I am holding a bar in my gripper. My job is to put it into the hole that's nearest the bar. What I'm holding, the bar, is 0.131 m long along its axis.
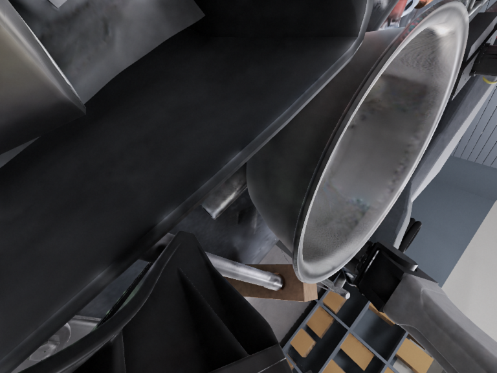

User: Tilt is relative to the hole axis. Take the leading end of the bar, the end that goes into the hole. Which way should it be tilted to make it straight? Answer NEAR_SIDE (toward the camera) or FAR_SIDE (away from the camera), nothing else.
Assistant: FAR_SIDE

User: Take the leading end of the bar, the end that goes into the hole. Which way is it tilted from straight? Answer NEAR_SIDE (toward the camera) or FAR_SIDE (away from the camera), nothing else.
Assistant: NEAR_SIDE

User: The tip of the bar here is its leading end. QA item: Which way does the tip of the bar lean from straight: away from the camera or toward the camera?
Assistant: The tip leans 7° toward the camera.

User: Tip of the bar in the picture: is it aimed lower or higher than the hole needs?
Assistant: lower
